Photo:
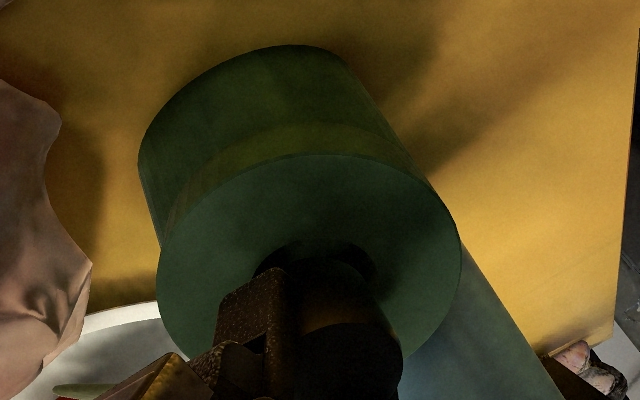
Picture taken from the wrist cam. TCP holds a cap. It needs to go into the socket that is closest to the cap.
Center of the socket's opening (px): (315,291)
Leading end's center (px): (308,312)
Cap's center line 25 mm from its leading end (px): (333,373)
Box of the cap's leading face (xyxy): [244, 256, 369, 362]
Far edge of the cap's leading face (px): (319,359)
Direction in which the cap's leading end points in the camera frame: [-0.26, -0.41, 0.87]
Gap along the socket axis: 4 mm
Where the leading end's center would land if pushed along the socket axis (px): (307,303)
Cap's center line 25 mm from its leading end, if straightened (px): (321,381)

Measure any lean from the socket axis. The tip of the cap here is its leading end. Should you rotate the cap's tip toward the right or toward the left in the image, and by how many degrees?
Toward the right, 7°

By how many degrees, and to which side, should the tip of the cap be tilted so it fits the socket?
7° to the right

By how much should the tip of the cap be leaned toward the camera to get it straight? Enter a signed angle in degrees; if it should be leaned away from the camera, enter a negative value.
4°

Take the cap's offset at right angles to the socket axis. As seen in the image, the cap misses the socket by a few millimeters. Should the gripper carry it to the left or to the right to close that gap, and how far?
To the right, 3 mm

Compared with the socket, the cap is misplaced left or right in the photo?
Left

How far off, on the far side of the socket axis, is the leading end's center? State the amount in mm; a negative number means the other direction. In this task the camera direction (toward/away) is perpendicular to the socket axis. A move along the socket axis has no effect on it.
4

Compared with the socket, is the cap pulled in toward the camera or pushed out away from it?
Pushed out
